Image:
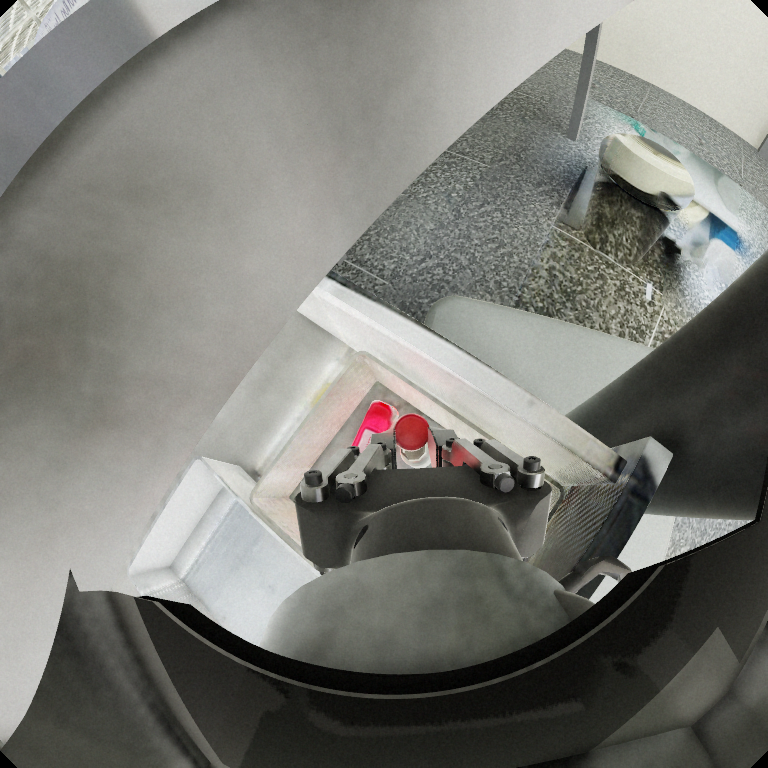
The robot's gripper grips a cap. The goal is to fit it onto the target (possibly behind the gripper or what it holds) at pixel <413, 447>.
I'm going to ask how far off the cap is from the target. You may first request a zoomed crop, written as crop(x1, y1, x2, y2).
crop(370, 380, 470, 480)
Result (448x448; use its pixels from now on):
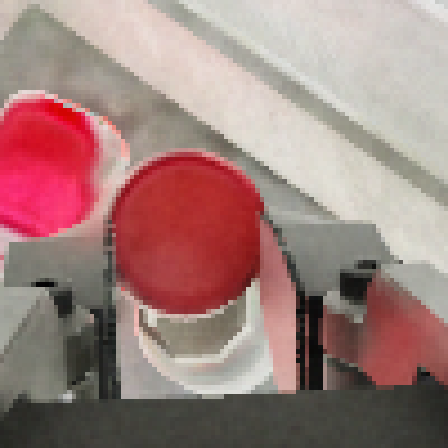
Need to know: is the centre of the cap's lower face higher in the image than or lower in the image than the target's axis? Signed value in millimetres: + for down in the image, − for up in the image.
-7.4
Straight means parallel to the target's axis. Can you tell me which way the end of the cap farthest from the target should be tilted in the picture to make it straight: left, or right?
Left
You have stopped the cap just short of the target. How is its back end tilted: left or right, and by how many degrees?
Right, 8°
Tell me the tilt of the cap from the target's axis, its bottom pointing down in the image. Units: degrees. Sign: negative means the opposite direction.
-3
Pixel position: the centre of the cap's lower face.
(183, 240)
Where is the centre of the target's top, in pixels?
(192, 302)
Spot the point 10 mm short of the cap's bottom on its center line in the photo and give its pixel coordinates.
(185, 233)
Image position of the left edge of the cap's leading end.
(103, 241)
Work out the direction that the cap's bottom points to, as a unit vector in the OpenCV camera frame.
[0.04, 0.22, 0.97]
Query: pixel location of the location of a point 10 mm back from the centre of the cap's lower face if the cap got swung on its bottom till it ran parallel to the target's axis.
(175, 230)
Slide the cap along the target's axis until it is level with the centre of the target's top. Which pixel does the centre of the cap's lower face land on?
(193, 253)
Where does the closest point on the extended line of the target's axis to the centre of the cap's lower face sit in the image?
(182, 292)
